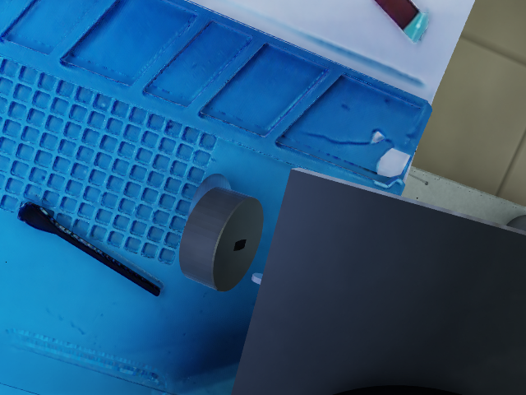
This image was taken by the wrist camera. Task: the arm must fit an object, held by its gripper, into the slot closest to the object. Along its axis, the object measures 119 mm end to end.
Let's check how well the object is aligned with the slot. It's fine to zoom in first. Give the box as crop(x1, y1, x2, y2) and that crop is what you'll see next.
crop(180, 210, 280, 310)
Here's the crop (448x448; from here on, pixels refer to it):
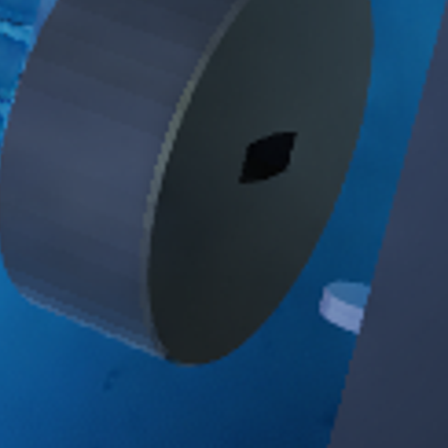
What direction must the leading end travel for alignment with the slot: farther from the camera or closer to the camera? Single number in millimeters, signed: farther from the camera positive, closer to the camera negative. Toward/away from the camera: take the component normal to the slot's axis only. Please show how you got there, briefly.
Leading end at [329, 295], slot at [268, 157]
Gap along the axis ≈ 10.6 mm
Pushed straight in, it lands at [218, 251]
Its miss has a component of 12.8 px closer to the camera
Scale that way ≈ 4.78 px/mm
Offset = 12.8 / 4.78 = 2.7 mm
Answer: 2.7
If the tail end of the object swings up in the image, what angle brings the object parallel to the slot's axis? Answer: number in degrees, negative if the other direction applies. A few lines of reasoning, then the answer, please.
Leading end at [329, 295]
10 mm back along its center line: [440, 338]
If it were straight, that would be at [439, 339]
The difference has a component of 1.4 px up in the image
At about 12.76 px/mm, that's 1.4 / 12.76 = 0.1 mm
Its tail end leans asin(0.1 / 10) = 1° that way, so its leading end points down in the image
Answer: -1
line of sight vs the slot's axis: 67°
